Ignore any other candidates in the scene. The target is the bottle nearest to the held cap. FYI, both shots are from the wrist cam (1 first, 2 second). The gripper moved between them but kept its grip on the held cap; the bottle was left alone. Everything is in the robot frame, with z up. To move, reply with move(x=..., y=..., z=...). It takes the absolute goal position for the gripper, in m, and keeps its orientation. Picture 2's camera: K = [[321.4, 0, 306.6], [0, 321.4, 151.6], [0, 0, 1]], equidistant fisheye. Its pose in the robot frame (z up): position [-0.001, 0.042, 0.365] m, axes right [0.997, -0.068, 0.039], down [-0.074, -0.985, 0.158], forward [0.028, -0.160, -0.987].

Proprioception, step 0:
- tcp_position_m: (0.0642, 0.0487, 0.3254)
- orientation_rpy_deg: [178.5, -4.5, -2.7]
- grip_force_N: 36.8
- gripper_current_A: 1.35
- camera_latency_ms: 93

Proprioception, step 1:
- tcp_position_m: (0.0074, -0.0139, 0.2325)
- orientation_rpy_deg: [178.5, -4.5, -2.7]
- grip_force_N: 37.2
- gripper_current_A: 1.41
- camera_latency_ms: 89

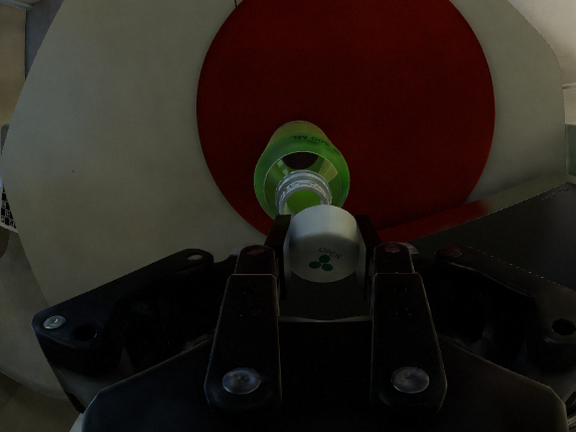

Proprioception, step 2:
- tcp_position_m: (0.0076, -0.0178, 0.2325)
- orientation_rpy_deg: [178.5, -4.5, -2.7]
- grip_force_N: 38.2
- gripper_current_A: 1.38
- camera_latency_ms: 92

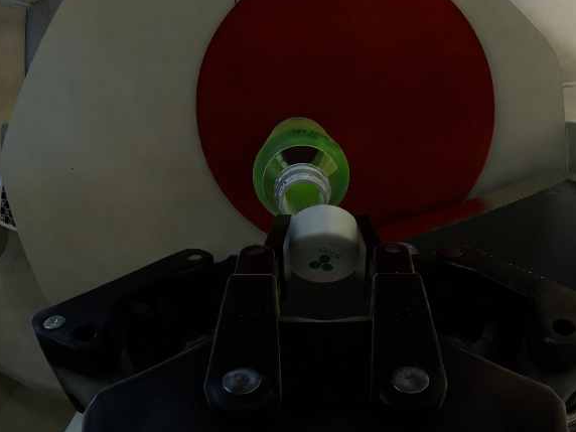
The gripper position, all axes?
(0.0076, -0.0178, 0.2325)

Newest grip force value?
38.2 N

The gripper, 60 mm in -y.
move(x=0.0076, y=-0.0778, z=0.2325)

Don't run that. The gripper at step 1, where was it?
(0.0074, -0.0139, 0.2325)
